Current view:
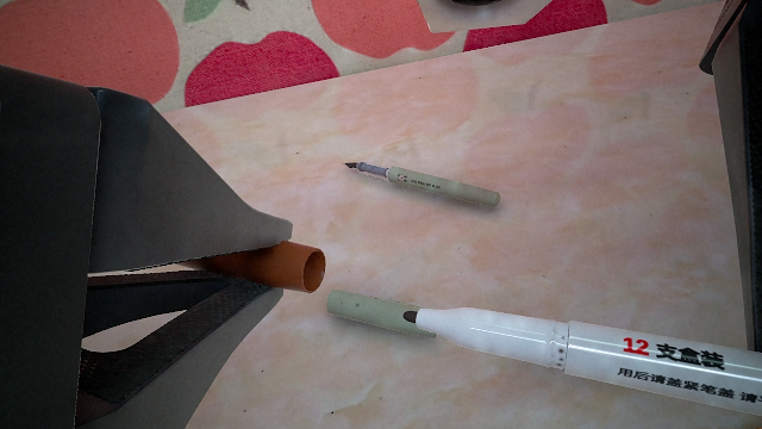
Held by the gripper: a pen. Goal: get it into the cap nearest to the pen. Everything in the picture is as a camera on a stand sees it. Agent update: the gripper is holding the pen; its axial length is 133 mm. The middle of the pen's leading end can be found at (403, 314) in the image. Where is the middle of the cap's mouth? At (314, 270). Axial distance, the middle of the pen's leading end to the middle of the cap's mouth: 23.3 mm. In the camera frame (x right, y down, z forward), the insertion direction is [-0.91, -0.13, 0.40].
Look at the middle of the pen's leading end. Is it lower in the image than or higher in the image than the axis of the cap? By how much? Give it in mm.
Lower, 5 mm

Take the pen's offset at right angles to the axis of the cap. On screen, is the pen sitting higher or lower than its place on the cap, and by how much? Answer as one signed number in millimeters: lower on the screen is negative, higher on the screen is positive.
-5 mm
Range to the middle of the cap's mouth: 11.5 cm
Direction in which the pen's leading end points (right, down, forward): [-0.93, -0.11, 0.34]

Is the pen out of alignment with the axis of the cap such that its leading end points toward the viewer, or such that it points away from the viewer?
Toward

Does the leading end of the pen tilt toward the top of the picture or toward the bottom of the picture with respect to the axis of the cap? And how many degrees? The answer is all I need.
Down, 2.0 degrees

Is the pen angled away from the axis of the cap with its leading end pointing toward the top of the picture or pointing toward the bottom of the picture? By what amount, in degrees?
Down, 2.0 degrees
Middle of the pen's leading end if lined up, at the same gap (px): (406, 290)
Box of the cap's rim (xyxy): [303, 251, 324, 290]
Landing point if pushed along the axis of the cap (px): (310, 293)
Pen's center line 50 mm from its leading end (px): (668, 365)
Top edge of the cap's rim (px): (319, 251)
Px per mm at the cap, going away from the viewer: 2.2
